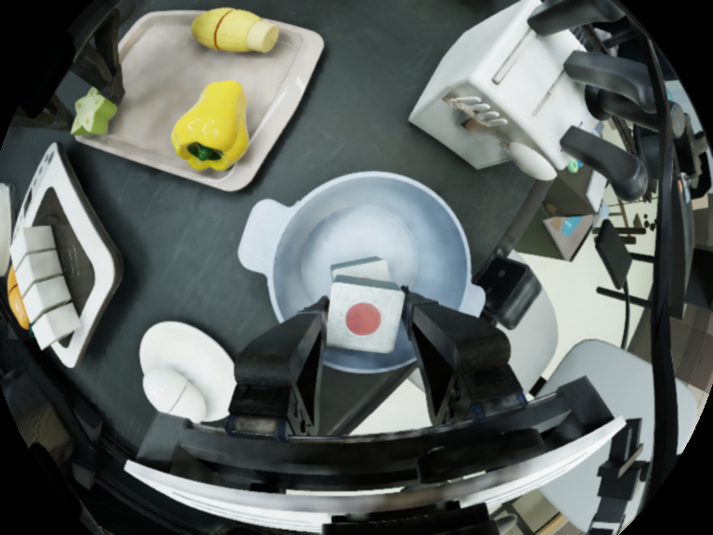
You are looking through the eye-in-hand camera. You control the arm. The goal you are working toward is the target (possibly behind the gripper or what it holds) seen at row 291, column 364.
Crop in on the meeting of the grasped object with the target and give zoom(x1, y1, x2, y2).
zoom(260, 190, 410, 340)
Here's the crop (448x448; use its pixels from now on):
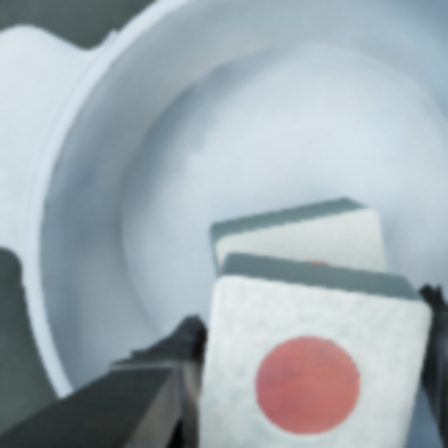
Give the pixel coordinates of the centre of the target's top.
[310, 302]
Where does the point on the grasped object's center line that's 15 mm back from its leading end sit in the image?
[308, 375]
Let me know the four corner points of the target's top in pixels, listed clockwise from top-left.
[213, 238], [378, 206], [399, 359], [243, 395]
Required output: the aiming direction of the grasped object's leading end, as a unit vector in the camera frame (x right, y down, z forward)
[-0.02, -0.16, 0.99]
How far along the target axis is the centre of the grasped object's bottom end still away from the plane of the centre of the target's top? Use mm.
16.9 mm
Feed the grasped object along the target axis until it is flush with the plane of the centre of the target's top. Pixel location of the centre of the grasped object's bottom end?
[290, 326]
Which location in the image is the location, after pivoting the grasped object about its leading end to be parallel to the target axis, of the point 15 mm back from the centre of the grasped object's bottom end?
[321, 374]
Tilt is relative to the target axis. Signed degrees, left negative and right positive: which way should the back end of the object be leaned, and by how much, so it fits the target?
+9°
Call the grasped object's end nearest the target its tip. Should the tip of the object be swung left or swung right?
It should be swung left.
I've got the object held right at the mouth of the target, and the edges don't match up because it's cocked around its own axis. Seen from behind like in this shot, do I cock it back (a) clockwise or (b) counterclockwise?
b
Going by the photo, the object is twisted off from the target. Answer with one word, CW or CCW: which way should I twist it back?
CCW
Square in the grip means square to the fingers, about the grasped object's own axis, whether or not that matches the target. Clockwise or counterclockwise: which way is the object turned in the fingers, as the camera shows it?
clockwise
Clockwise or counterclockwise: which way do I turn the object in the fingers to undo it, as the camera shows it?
counterclockwise
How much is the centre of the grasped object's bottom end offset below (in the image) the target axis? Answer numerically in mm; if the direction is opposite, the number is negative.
+5.4
